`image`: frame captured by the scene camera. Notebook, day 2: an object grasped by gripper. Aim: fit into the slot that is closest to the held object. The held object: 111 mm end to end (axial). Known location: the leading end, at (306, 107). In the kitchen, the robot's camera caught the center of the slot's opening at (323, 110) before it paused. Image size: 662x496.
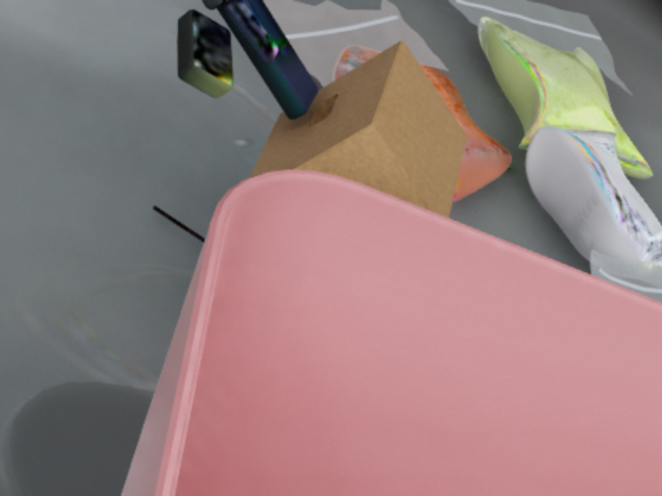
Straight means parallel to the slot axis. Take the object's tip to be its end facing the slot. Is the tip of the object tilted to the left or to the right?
The tip is tilted to the left.
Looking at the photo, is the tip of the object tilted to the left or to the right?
To the left.
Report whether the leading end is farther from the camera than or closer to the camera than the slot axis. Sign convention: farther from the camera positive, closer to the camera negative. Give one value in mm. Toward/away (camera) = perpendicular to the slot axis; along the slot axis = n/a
1.0
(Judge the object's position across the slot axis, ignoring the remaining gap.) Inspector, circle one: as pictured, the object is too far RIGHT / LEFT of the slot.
Left
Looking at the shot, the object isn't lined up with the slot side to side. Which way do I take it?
Right
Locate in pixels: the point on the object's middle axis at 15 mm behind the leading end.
(273, 56)
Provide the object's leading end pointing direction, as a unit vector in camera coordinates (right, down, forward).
[0.52, 0.76, 0.39]
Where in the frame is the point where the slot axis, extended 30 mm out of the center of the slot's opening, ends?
(253, 10)
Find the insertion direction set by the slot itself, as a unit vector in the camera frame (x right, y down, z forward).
[0.56, 0.74, 0.37]
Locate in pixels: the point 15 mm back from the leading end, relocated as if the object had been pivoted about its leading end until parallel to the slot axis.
(271, 58)
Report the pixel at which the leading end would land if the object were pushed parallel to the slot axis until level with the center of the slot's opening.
(312, 117)
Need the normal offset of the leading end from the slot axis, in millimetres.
3.2
